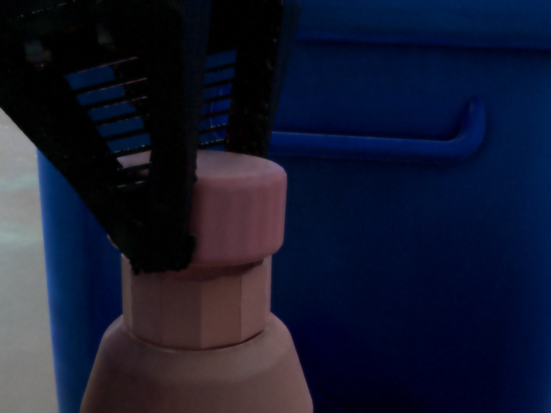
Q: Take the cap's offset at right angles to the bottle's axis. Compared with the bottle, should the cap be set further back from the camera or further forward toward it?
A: Further back
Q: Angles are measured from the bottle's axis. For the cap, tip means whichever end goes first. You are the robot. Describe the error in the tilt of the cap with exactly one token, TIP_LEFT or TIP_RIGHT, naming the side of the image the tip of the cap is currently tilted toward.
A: TIP_LEFT
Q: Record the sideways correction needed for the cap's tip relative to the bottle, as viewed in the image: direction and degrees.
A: Right, 3°
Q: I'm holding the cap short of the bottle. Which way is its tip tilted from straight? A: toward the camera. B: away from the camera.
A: A
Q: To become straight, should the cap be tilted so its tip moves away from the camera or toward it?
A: It should be tilted so its tip moves away from the camera.
